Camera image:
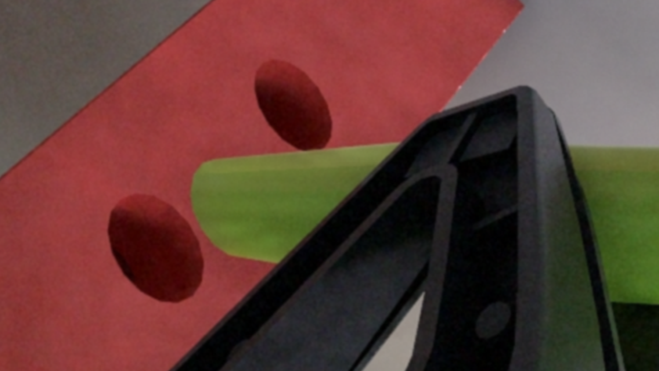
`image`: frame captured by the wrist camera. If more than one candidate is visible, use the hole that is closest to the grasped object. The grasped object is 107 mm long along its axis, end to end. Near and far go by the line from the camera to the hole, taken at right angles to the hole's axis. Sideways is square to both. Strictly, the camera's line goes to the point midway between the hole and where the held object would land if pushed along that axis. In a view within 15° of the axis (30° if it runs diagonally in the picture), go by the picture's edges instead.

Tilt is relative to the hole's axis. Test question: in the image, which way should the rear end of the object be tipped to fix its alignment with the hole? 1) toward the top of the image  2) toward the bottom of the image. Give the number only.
1

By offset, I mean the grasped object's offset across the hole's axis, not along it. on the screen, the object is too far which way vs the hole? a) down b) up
b

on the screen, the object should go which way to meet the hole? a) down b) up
a

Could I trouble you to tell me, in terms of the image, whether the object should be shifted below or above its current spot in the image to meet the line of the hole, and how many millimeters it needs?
Below, 0.6 mm
